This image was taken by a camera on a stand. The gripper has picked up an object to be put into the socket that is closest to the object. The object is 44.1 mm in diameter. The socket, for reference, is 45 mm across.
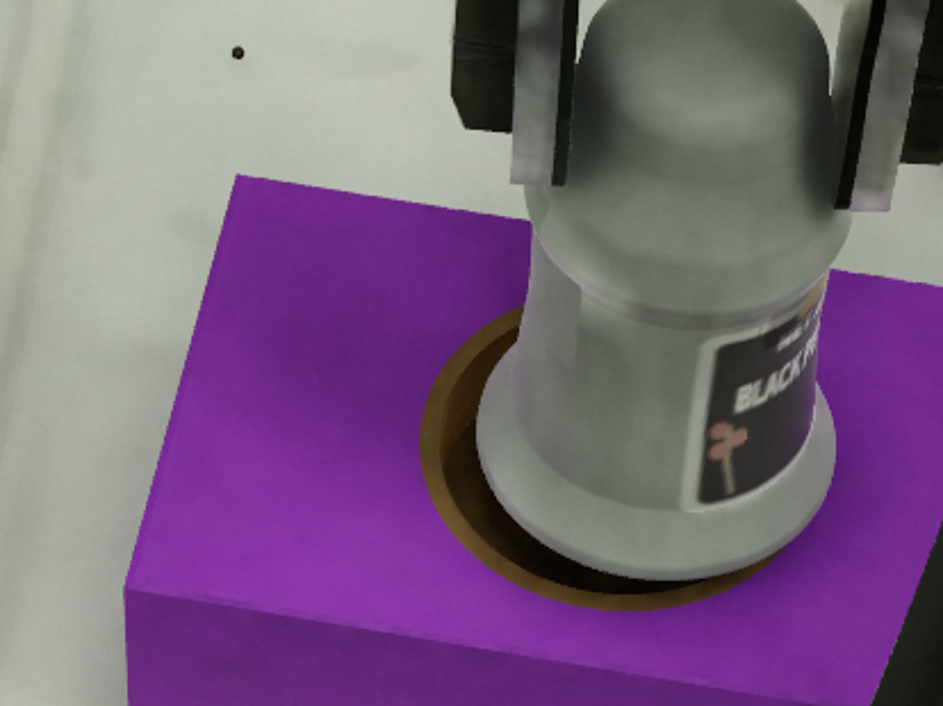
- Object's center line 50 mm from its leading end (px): (692, 164)
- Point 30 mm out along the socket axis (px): (632, 296)
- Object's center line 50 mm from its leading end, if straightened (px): (678, 190)
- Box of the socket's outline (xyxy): [439, 303, 801, 594]
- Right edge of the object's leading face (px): (833, 466)
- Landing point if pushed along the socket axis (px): (652, 471)
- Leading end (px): (654, 447)
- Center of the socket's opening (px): (620, 445)

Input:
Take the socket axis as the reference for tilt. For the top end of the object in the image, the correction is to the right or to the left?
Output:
left

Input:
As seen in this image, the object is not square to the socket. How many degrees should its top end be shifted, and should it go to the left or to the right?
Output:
2 degrees, to the left

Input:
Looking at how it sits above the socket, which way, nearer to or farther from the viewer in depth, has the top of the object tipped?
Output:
Away from the viewer

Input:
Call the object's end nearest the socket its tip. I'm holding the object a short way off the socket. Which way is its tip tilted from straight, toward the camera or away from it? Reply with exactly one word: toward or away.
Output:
toward
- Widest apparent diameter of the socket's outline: 362 px
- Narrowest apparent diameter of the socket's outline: 289 px
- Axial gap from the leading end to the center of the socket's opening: 5 mm

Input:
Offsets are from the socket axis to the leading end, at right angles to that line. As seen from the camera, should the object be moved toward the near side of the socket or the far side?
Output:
far

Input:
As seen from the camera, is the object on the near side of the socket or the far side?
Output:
near
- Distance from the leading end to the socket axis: 5 mm
